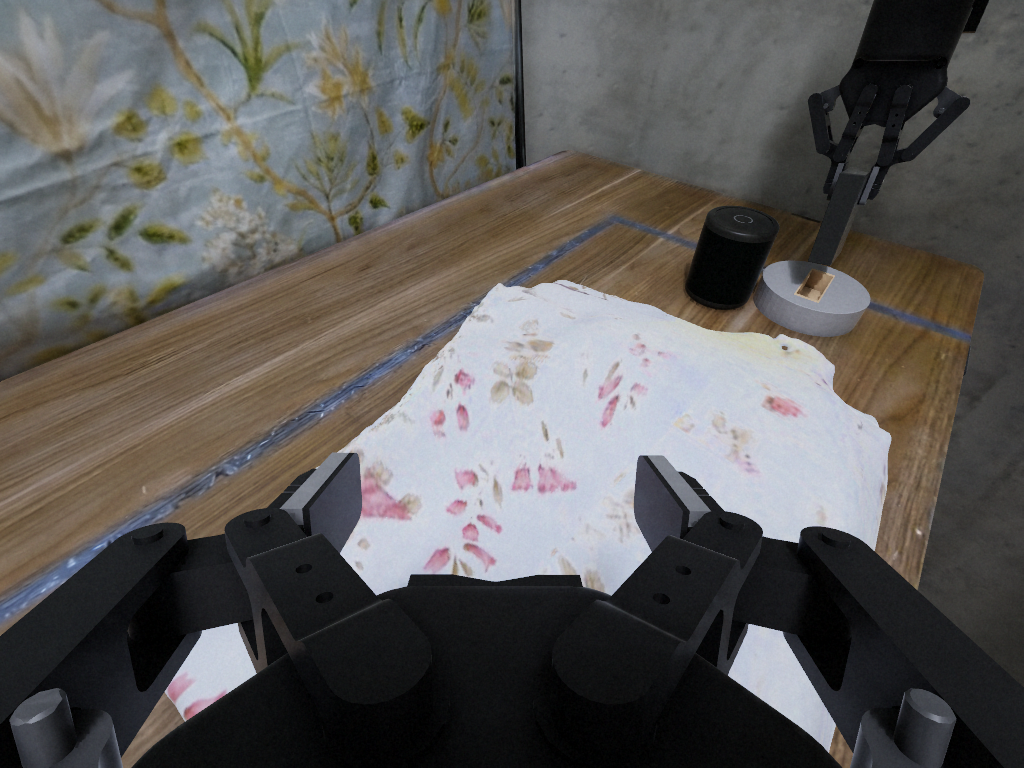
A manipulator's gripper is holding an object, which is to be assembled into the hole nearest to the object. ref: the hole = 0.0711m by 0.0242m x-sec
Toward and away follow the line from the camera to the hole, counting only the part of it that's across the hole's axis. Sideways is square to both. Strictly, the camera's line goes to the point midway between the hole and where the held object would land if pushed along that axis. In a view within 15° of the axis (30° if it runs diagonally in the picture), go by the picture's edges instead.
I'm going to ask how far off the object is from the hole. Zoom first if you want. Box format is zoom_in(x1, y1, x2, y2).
zoom_in(720, 140, 930, 350)
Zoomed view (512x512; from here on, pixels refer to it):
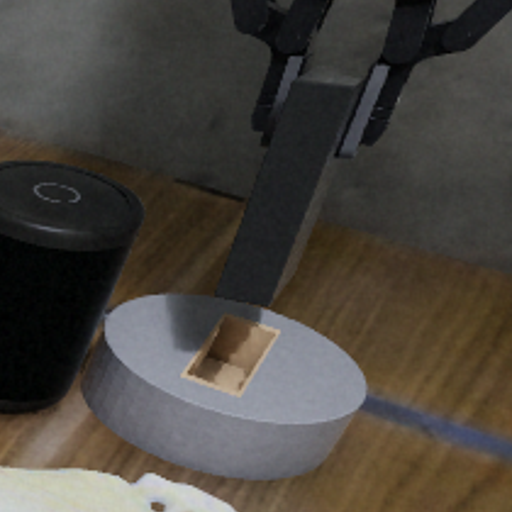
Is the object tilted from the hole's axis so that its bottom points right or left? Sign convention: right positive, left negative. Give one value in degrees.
7
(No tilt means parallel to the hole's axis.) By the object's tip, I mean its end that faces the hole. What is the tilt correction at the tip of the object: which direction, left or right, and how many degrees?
Left, 7°
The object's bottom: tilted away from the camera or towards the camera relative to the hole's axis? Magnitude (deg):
10° towards
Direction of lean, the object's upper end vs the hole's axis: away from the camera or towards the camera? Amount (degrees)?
10° away
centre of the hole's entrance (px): (232, 352)
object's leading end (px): (254, 285)
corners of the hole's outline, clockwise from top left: (225, 316), (275, 333), (239, 392), (185, 373)
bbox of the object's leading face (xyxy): [213, 266, 294, 307]
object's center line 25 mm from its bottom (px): (275, 232)
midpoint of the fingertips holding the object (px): (314, 132)
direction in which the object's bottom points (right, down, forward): [-0.03, 0.85, 0.53]
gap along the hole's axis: 36 mm
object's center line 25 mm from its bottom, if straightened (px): (281, 236)
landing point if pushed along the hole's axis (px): (219, 352)
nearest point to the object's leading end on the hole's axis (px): (267, 286)
